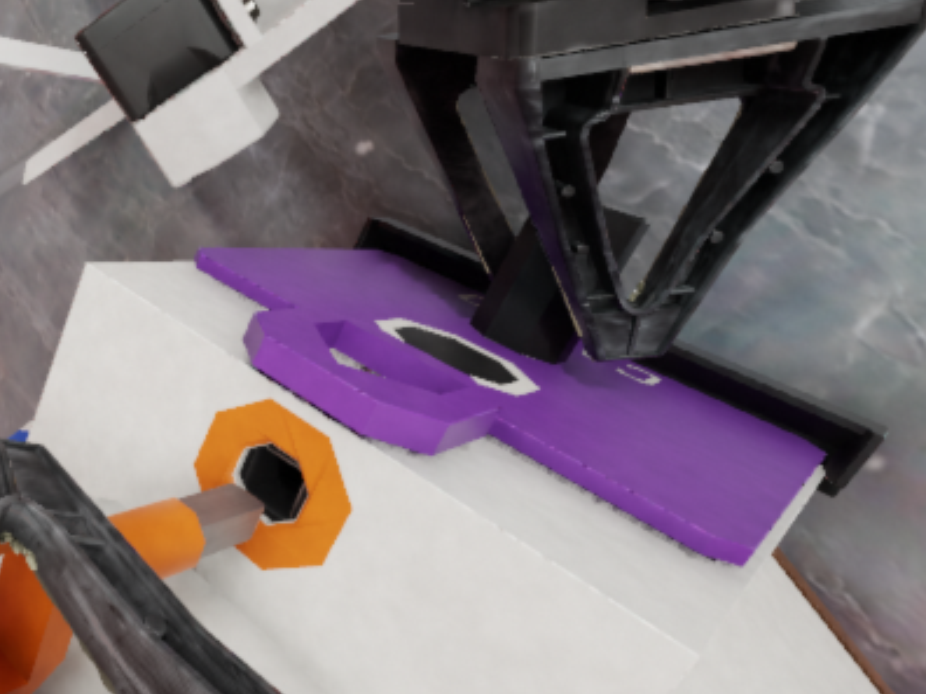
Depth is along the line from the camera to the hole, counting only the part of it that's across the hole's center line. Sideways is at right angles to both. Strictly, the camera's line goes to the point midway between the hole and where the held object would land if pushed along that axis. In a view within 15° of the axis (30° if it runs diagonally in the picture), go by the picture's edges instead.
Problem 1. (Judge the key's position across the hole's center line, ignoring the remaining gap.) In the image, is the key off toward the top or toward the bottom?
Bottom
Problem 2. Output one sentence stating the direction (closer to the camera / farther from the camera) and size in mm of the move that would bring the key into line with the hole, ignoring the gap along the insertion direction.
Move it 2.6 mm closer to the camera.
